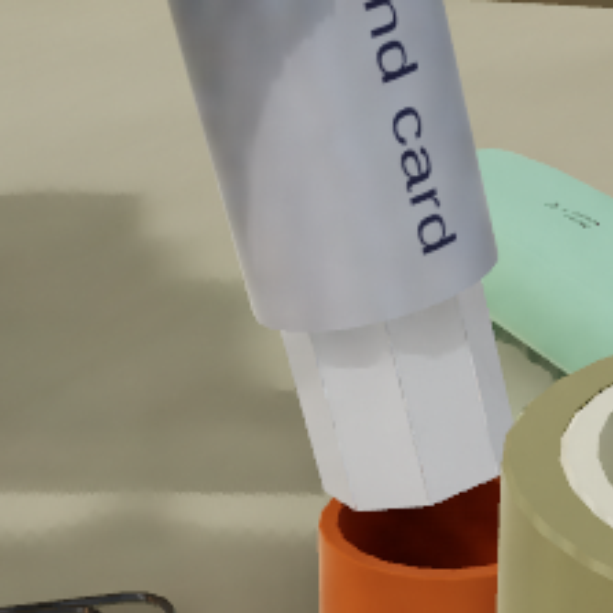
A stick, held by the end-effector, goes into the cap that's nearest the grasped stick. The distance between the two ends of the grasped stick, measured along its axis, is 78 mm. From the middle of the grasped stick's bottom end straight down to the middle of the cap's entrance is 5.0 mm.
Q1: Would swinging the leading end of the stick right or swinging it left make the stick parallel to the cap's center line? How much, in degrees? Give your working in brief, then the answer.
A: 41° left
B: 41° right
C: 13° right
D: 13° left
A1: Leading end at x=420, y=466
30 mm back along its center line: x=335, y=124
If it were straight, that would be at x=423, y=115
The difference has a component of 88.2 px left
At about 12.78 px/mm, that's 88.2 / 12.78 = 6.9 mm
Its rear end leans asin(6.9 / 30) = 13° that way, so its leading end points right
Final answer: D

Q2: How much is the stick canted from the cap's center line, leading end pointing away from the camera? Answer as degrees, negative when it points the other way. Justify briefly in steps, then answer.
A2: If it were straight, the stick would be seen about 65° from end-on
It's seen about 67° from end-on
Its rear end leans 67 - 65 = 2° farther from the camera, so its leading end points closer to the camera
Final answer: -2
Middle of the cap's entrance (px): x=442, y=520
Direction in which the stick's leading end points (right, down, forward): [0.24, 0.87, 0.44]
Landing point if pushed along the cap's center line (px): x=420, y=518
